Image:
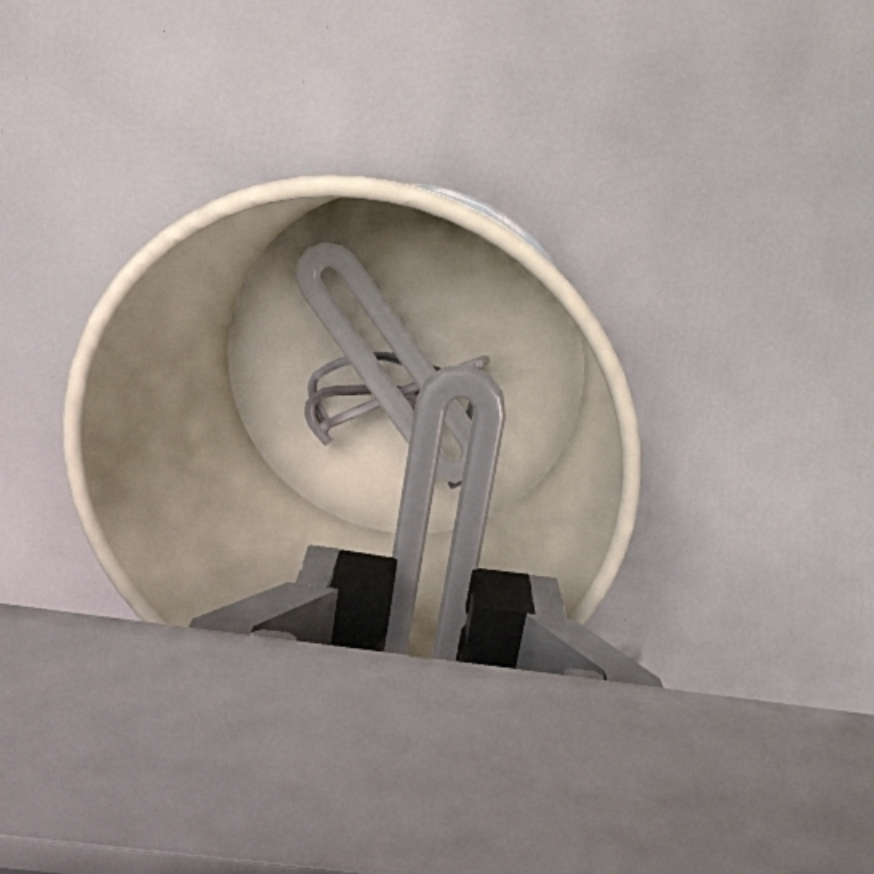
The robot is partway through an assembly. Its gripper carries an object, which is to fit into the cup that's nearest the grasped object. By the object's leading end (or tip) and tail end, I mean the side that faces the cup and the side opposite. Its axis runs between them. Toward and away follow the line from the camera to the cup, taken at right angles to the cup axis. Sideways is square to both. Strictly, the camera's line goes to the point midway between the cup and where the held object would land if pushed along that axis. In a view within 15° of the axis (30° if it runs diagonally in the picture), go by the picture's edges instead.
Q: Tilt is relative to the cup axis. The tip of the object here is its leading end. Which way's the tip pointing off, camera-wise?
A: Away from the camera.

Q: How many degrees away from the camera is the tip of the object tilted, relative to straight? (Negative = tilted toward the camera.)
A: 3°

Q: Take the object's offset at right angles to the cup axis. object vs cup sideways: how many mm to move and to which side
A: 17.3 mm, left

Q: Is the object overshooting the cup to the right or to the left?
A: right

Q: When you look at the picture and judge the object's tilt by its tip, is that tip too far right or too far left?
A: The tip is too far left.

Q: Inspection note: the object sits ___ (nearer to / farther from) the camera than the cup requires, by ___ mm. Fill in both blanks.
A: Farther from, 3.4 mm
